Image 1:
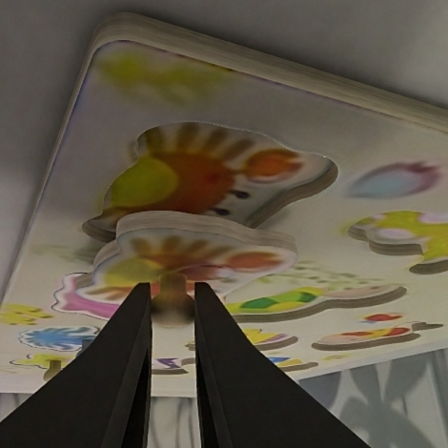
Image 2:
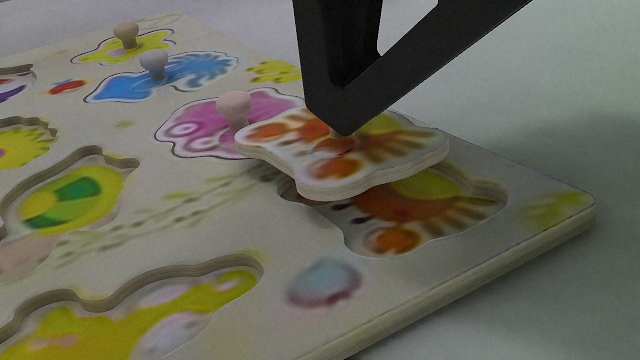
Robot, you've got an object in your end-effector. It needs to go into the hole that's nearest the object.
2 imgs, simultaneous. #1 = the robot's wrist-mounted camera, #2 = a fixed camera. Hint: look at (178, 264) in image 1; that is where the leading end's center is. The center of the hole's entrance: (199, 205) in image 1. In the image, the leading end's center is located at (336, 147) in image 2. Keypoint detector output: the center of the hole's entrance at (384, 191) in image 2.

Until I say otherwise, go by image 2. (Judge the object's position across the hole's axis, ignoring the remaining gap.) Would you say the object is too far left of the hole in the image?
Yes
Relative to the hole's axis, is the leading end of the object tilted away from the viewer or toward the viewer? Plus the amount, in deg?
toward, 0.5 degrees
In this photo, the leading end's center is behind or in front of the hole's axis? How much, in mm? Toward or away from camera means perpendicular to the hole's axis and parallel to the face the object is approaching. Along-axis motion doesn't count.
behind, 14.9 mm
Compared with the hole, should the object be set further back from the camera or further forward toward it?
Further forward
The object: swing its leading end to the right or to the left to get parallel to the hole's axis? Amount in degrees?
right, 0.4 degrees
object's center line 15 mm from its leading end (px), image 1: (178, 324)
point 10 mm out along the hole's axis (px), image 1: (200, 246)
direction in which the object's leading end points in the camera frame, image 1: [0.00, -0.87, 0.49]
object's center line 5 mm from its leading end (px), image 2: (334, 131)
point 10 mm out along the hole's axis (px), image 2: (380, 157)
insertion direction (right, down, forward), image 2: [0.15, 0.88, 0.44]
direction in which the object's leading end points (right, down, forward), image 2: [0.15, 0.89, 0.43]
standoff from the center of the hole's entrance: 7.8 mm
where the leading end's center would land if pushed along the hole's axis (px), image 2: (340, 172)
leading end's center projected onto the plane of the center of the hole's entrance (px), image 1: (178, 236)
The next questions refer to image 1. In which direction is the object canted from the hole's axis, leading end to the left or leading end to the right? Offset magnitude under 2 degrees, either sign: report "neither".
neither
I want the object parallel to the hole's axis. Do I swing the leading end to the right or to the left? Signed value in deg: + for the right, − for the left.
-0.7
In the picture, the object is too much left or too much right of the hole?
Too much left
